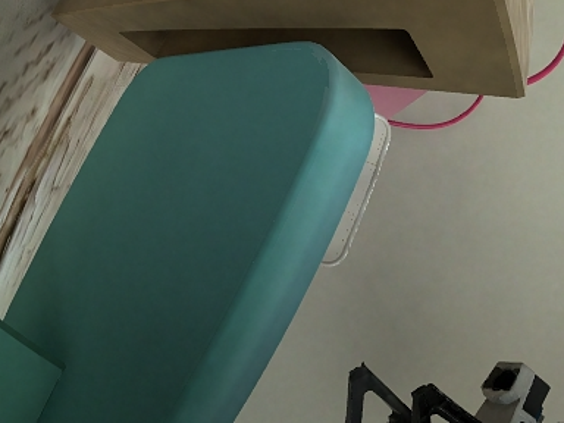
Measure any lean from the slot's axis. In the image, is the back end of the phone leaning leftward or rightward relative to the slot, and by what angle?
Leftward, 4°
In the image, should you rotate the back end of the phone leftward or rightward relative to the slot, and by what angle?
Rightward, 4°
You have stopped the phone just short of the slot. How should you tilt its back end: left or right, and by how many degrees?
Right, 4°
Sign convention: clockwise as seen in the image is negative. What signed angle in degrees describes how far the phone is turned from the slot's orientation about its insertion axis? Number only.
11
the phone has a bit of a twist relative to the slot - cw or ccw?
ccw
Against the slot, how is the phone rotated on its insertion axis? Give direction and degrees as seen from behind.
Anticlockwise 11°
